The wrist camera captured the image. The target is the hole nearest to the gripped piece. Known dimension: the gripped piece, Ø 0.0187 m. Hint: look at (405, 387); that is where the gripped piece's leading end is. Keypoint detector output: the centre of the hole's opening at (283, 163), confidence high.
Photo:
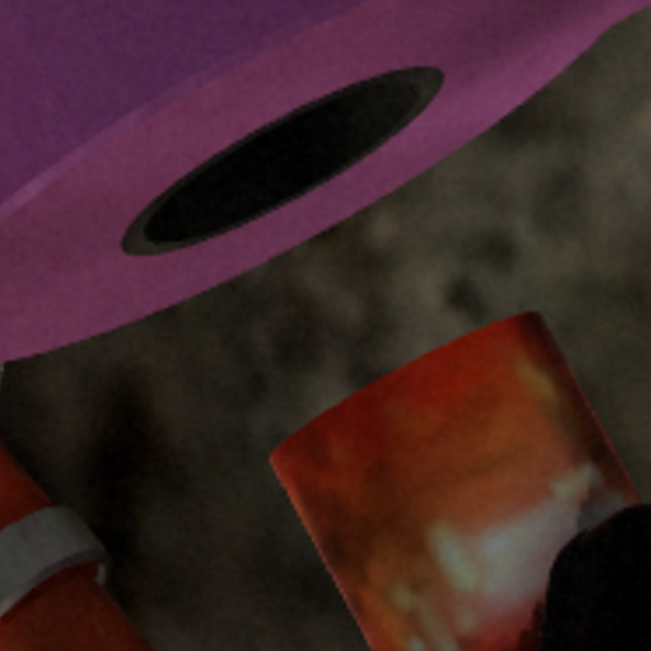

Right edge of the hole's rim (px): (421, 87)
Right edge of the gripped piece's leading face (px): (541, 313)
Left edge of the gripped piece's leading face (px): (269, 461)
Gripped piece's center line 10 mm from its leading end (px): (483, 532)
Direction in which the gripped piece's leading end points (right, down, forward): [-0.47, -0.87, 0.15]
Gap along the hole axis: 0.0164 m
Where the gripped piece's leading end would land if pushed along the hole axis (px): (278, 156)
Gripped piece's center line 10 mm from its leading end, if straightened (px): (484, 531)
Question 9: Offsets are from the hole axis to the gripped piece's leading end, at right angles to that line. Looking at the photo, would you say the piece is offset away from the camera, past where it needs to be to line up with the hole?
No
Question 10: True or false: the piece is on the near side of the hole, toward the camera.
True
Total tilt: 0 degrees
